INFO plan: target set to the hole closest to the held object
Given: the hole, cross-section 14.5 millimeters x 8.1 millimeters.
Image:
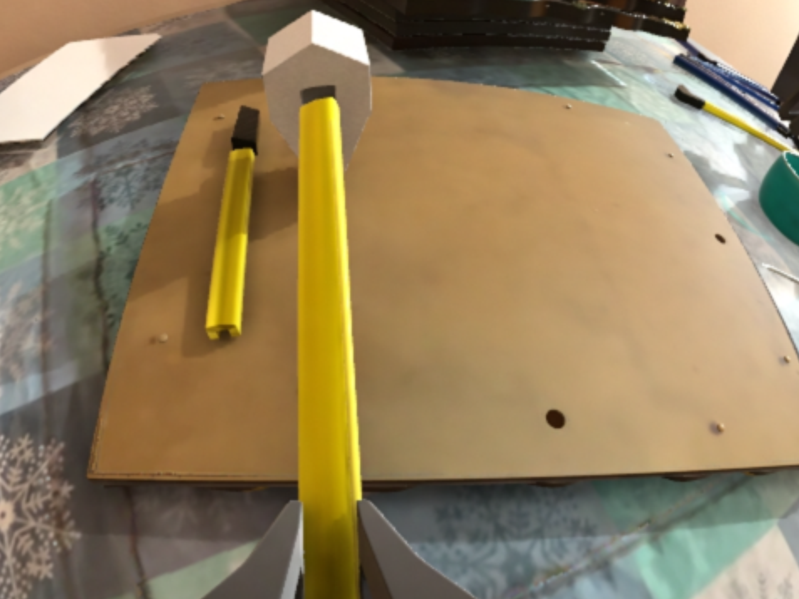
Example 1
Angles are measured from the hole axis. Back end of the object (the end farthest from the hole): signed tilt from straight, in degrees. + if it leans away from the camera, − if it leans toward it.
9°
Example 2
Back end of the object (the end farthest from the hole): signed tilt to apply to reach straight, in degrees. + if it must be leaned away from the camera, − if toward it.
-9°
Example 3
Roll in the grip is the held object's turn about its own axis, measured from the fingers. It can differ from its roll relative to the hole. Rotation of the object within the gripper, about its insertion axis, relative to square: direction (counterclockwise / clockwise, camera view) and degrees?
counterclockwise, 22°
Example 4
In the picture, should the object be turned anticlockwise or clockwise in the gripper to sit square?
clockwise
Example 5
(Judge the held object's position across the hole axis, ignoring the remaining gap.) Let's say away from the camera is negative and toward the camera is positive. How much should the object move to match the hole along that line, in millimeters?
-8 mm
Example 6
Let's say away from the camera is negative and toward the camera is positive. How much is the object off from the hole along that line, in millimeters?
+8 mm
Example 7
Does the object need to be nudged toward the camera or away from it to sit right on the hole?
Away from it
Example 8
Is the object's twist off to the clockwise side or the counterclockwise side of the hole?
counterclockwise
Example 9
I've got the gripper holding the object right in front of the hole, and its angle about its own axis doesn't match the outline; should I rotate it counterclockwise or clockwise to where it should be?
Rotate it 17° clockwise.
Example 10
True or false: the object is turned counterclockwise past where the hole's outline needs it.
True
